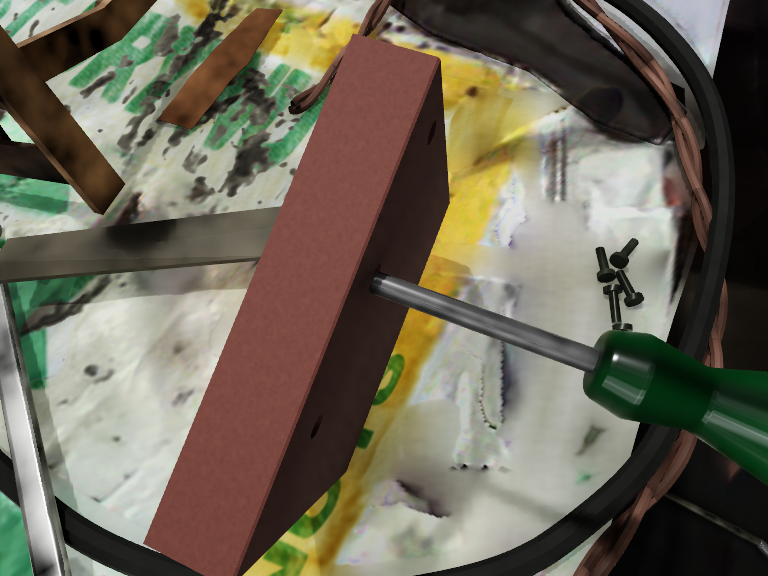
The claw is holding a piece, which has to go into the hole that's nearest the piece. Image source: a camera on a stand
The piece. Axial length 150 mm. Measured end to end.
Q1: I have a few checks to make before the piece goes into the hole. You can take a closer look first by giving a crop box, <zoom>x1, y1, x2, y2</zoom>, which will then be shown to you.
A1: <zoom>280, 200, 500, 420</zoom>
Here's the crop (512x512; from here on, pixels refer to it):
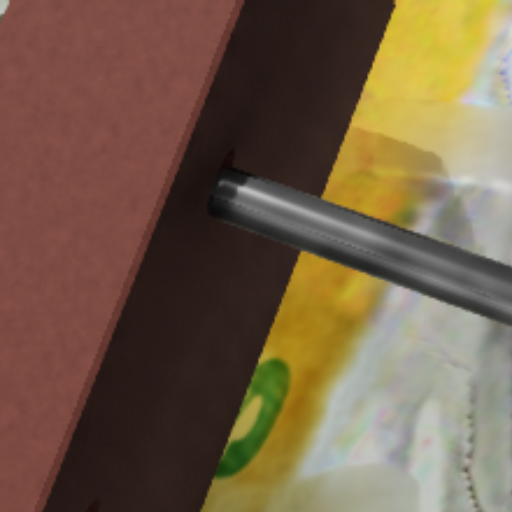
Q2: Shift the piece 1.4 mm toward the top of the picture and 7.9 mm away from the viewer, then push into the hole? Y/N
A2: Yes. It's already straight, so go ahead.
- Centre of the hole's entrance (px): (222,177)
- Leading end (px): (215,189)
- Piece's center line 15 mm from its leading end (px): (364,243)
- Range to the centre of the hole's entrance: 12.1 cm
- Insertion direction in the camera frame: [-0.92, -0.34, 0.18]
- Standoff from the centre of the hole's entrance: 1.4 mm
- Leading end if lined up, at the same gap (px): (235,182)
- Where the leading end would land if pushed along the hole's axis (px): (201,184)
